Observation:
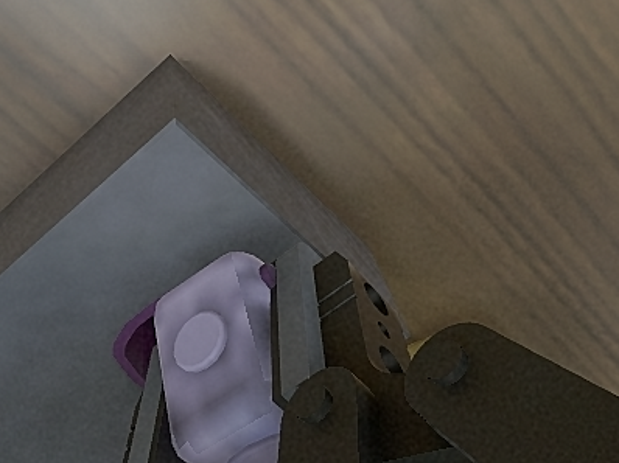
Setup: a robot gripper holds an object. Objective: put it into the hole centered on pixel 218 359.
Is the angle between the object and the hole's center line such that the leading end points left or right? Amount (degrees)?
left, 3°
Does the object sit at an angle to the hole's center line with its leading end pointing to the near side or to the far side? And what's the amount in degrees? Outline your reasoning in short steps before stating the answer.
Leading end at [244, 301]
20 mm back along its center line: [266, 392]
If it were straight, that would be at [257, 376]
The difference has a component of 19.8 px to the far side
At about 4.34 px/mm, that's 19.8 / 4.34 = 4.6 mm
Its tail end leans asin(4.6 / 20) = 13° that way, so its leading end points to the near side
Final answer: near side, 13°
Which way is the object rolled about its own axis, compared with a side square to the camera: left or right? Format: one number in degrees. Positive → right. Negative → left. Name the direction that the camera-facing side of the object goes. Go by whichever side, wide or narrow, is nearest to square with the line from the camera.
-31
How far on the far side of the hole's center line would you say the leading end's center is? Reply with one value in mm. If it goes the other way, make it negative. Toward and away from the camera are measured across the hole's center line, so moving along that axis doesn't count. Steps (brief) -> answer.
Leading end at [244, 301], hole at [218, 359]
Gap along the axis ≈ 13.6 mm
Pushed straight in, it lands at [236, 260]
Its miss has a component of 94.6 px to the near side
Scale that way ≈ 3.64 px/mm
Offset = 94.6 / 3.64 = 26.0 mm
Final answer: -26.0
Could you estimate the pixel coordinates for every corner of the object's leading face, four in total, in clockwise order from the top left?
[151, 297], [233, 238], [328, 305], [253, 354]
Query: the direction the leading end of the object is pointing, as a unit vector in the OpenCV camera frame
[-0.21, -0.65, 0.73]
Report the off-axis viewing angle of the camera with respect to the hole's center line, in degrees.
43°
